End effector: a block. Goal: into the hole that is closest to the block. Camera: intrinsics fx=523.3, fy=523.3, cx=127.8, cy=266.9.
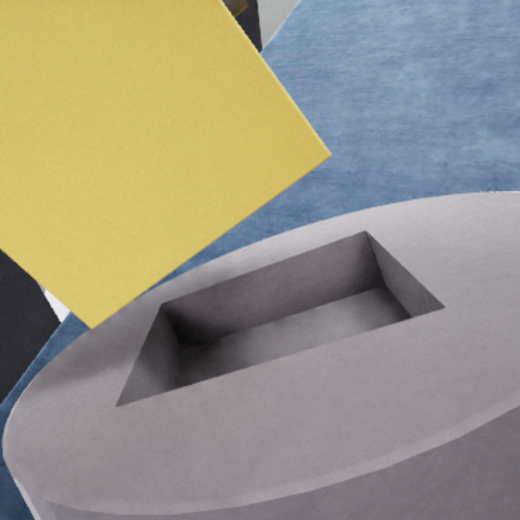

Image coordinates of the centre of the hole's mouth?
(260, 304)

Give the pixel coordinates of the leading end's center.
(188, 194)

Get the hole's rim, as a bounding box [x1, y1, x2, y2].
[114, 230, 446, 407]

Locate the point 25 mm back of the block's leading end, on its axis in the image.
(131, 129)

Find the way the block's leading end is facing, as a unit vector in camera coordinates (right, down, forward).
[0.66, 0.65, 0.37]

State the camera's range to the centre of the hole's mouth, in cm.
14.6 cm

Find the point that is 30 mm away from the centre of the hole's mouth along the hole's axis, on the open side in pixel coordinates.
(218, 202)

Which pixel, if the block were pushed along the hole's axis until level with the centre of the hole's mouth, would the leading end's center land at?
(232, 298)

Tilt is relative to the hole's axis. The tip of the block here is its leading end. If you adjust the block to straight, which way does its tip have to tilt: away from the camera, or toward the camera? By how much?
Toward the camera, 17 degrees

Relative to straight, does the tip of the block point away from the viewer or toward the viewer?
away

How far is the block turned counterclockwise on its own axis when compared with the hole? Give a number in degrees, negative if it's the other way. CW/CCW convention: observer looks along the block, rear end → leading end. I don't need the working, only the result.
1

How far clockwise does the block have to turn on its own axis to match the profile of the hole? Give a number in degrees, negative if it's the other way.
1

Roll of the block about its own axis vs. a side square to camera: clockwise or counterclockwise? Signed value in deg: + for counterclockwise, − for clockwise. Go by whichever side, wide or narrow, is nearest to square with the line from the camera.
-11

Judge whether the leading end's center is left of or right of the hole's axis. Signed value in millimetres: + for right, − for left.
-6

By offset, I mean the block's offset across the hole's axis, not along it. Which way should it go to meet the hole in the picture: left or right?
Right

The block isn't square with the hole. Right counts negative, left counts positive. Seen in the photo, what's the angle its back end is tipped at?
17°

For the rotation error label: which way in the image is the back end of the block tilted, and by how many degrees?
Left, 17°

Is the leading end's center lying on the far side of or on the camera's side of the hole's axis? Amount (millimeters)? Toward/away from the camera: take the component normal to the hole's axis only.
15 mm to the far side

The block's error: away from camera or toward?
Away from the camera.
